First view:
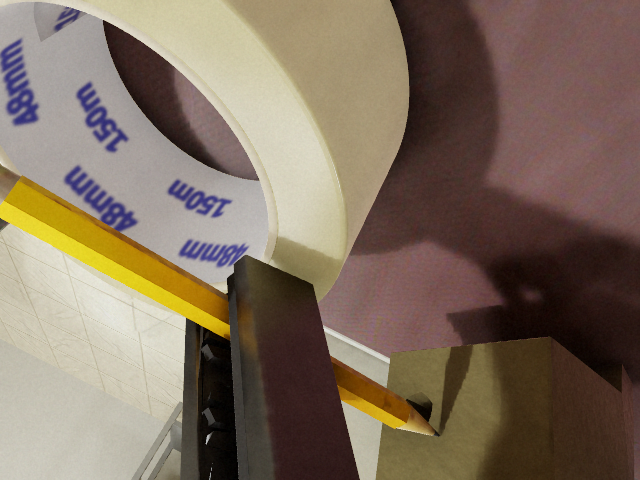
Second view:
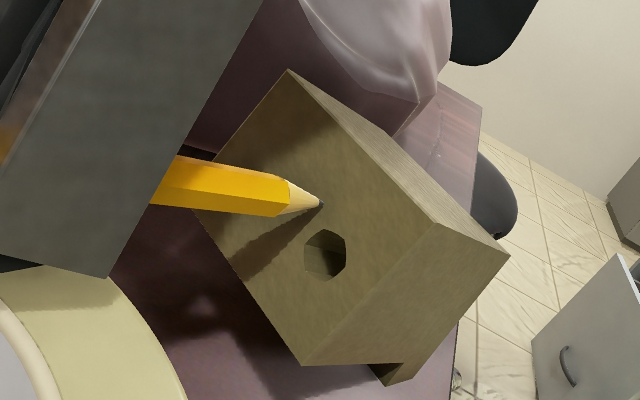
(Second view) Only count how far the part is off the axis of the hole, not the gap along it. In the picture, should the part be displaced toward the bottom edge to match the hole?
Yes

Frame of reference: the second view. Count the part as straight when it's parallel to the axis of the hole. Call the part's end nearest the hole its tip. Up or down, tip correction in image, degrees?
Down 6°

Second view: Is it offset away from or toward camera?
Away

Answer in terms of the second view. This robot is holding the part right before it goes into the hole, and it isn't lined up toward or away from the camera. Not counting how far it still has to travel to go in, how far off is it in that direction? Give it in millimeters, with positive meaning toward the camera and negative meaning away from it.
-4 mm

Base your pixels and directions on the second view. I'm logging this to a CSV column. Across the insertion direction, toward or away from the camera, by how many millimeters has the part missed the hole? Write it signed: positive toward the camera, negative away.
-4
